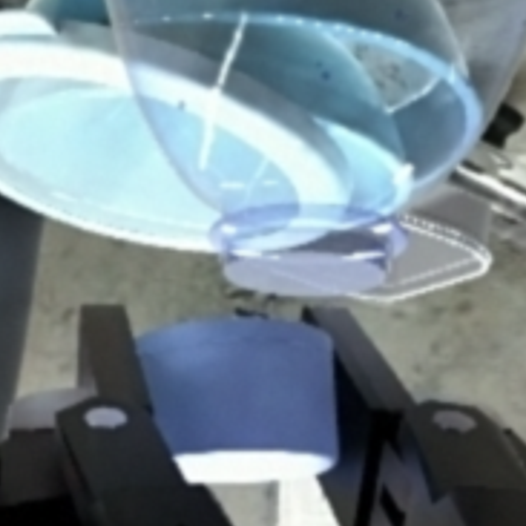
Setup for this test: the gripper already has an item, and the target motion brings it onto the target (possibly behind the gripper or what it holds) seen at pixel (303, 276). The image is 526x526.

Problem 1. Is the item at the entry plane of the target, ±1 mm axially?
No
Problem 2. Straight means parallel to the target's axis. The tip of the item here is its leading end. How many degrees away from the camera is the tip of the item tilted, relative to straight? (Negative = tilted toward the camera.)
3°
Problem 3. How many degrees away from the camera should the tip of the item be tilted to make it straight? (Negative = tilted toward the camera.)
-3°
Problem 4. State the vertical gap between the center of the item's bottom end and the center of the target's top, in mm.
13.6
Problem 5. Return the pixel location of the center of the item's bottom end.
[227, 346]
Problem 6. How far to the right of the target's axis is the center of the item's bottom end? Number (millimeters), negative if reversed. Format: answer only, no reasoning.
-10.8
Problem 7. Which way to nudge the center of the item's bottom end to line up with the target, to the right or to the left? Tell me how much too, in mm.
10.8 mm right
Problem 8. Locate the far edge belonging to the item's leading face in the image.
[230, 370]
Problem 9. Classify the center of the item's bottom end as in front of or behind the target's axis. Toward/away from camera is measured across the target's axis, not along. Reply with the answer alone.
In front
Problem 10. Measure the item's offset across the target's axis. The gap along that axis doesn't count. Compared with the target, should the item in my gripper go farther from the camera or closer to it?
It should go farther from the camera.
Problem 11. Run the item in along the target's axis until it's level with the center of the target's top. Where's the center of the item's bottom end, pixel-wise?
[232, 260]
